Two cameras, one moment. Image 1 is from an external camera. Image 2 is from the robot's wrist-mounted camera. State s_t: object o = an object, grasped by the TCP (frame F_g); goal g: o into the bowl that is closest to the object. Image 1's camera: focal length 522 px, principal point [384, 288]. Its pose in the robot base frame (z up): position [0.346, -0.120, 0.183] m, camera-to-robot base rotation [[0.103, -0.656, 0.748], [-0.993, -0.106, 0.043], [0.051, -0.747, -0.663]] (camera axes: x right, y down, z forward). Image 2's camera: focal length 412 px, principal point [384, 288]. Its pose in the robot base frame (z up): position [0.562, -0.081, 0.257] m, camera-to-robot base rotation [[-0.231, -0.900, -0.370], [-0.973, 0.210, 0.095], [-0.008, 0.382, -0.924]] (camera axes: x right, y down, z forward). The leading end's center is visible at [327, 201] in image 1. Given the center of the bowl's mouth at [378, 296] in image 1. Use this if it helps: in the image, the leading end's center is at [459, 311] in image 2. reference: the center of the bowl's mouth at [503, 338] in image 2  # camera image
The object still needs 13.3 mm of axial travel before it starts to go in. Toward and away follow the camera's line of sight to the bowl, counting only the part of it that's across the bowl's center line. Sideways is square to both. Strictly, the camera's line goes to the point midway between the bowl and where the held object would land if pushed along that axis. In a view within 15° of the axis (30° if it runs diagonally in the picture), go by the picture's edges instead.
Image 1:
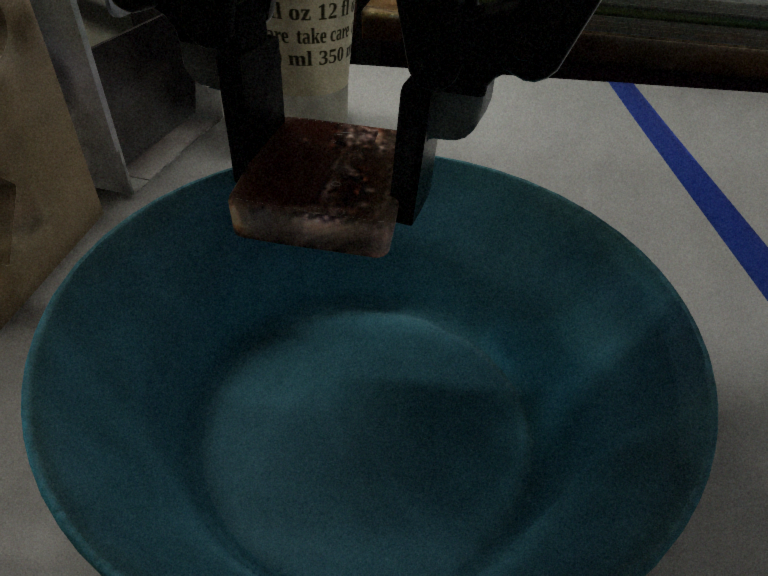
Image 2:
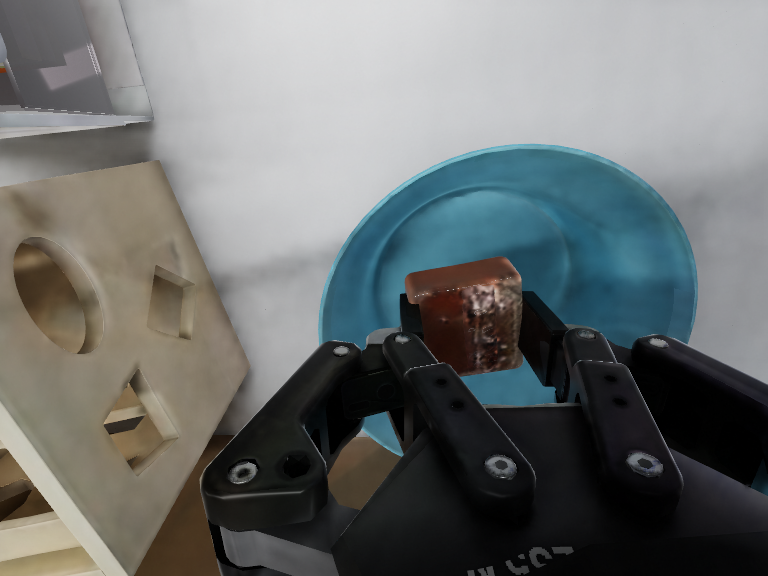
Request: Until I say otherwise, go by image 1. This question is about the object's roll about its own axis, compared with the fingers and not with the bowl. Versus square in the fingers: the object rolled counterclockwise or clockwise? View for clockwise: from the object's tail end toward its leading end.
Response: Counterclockwise
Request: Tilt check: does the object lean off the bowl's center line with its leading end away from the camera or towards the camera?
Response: Away
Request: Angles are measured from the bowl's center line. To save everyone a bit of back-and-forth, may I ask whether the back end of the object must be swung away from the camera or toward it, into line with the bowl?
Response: Away
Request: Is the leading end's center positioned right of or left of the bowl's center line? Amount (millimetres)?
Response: 15.4 mm left
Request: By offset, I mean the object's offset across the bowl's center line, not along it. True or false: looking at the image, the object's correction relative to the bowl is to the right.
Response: True
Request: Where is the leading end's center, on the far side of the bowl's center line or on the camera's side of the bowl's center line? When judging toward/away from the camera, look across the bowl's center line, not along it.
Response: Far side
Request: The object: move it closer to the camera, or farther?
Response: Closer
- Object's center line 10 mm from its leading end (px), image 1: [326, 173]
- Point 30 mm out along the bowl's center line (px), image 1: [384, 205]
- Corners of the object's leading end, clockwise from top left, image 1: [279, 154], [409, 169], [388, 261], [229, 240]
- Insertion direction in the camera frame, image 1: [-0.05, 0.75, 0.66]
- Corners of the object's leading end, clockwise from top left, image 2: [399, 271], [508, 253], [513, 348], [415, 363]
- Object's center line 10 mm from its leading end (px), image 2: [463, 323]
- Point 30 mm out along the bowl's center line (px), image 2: [522, 374]
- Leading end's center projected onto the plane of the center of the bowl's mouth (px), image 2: [454, 299]
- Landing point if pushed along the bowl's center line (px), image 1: [328, 237]
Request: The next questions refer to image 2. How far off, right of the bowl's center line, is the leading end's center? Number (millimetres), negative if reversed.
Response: -12.9
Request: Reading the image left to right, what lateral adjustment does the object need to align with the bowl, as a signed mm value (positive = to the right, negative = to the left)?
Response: +12.9 mm
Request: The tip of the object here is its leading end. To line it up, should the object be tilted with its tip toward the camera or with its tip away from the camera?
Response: Tilt it 3° with its tip away from the camera.
